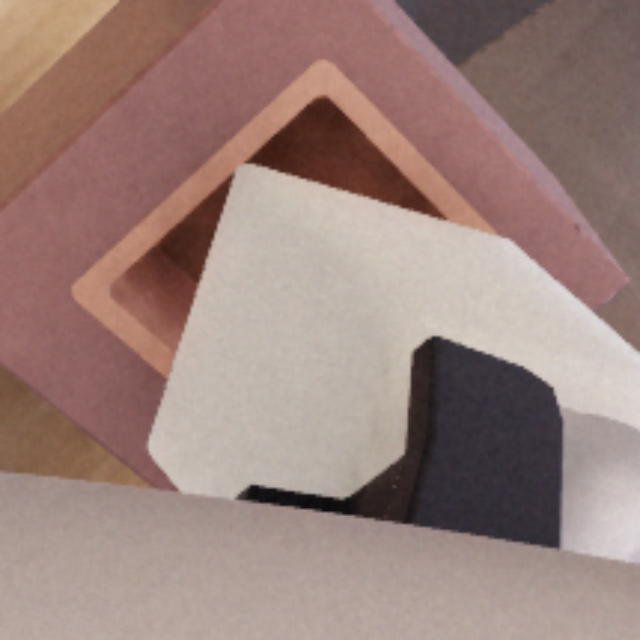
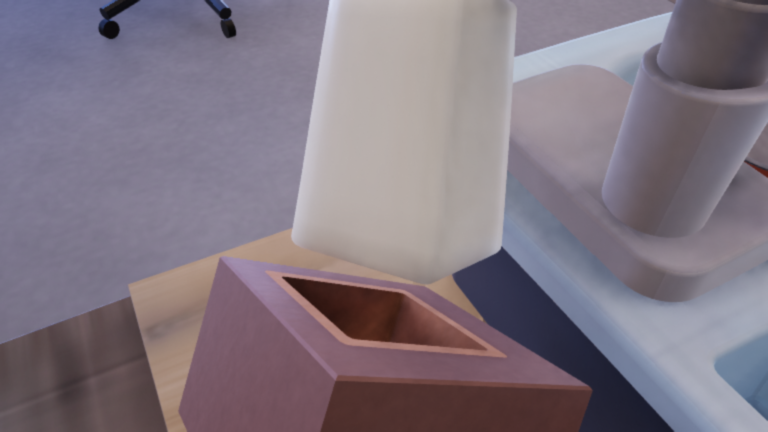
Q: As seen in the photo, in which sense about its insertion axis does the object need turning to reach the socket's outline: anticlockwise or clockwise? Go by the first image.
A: clockwise
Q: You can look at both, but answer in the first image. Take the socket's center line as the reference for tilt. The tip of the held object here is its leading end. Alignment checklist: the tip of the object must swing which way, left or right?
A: right
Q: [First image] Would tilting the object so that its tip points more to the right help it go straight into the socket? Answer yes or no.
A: yes
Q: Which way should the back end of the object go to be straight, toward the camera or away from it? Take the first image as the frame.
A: Away from the camera, by 6°.
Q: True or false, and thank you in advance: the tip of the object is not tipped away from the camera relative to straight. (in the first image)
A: False
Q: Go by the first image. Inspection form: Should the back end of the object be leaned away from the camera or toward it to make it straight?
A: The back end should be leaned 6° away from the camera.
